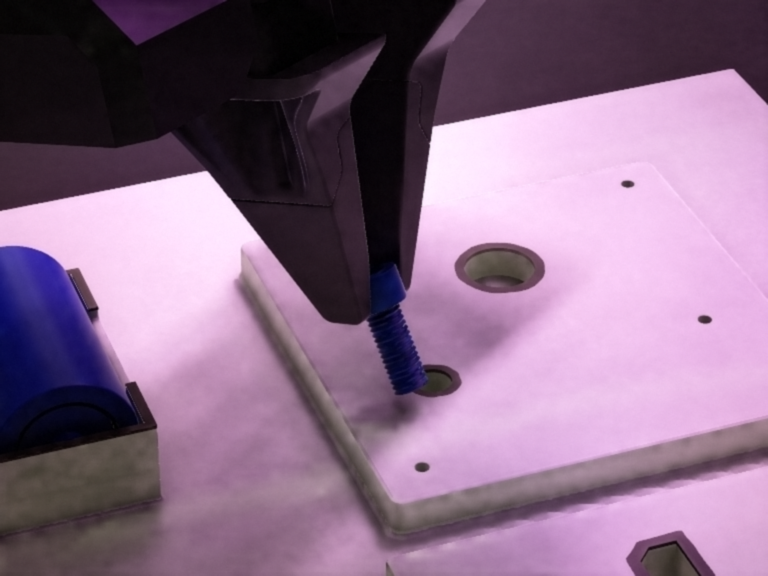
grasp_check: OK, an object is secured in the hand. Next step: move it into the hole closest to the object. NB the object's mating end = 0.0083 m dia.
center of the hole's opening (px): x=432, y=380
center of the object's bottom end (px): x=411, y=387
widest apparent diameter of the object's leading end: 37 px
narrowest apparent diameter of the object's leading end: 9 px
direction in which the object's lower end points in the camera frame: [0.35, 0.91, 0.21]
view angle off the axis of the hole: 54 degrees
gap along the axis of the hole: 4.6 mm
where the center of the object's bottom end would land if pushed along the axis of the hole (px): x=411, y=404

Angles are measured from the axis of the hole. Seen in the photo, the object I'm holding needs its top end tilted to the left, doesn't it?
No

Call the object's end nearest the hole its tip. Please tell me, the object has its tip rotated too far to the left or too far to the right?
Too far to the right.

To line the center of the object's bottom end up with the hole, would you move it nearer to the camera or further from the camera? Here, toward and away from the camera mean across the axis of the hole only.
further

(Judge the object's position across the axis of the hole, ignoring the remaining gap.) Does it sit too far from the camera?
No.

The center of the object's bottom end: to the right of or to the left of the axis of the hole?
left

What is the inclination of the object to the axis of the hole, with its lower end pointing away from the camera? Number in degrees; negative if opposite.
-21

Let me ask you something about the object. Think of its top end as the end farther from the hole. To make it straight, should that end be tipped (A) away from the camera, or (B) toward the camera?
B
